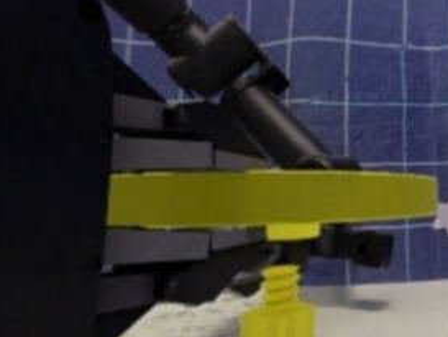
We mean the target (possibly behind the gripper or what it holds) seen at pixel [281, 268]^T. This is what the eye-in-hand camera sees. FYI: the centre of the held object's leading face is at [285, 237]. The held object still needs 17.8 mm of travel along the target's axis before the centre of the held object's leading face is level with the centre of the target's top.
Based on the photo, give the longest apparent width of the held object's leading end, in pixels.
69 px

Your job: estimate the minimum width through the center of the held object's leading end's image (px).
6 px

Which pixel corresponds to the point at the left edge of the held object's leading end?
[249, 238]

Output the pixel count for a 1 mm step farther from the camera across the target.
0.3

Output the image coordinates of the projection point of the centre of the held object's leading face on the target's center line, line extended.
[282, 238]

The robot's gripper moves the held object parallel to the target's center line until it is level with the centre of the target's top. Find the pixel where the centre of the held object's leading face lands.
[284, 266]

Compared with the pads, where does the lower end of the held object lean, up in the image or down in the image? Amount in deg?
Down, 90°

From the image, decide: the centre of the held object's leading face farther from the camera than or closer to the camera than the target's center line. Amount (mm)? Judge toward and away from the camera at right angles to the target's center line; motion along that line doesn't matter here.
Unclear from this view: probably between 2.0 mm farther and 28.0 mm farther. A closer look or another angle would help.

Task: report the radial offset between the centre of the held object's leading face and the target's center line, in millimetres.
8.6 mm
